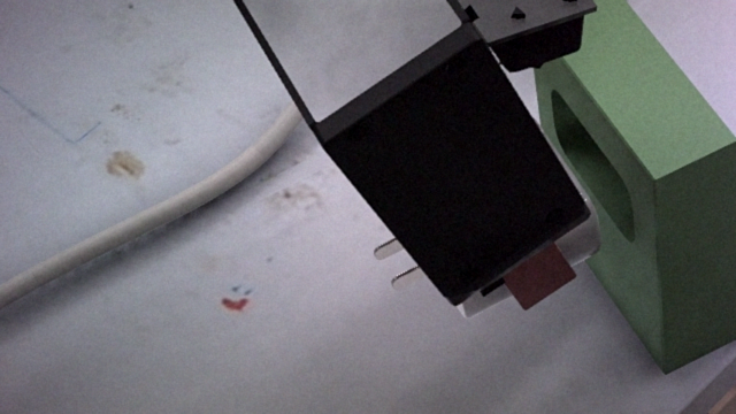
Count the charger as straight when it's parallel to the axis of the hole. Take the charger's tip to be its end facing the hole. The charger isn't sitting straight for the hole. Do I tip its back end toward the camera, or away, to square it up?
Toward
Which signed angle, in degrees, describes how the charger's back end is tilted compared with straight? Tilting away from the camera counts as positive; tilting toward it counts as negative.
+3°
